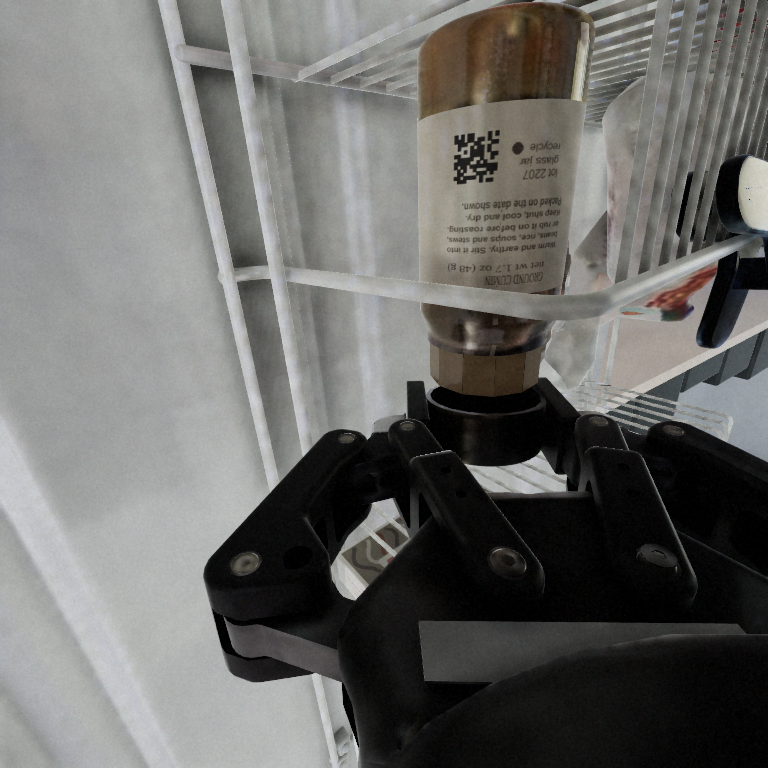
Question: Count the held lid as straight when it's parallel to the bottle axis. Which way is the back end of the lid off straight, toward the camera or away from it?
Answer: Toward the camera, by 9°.
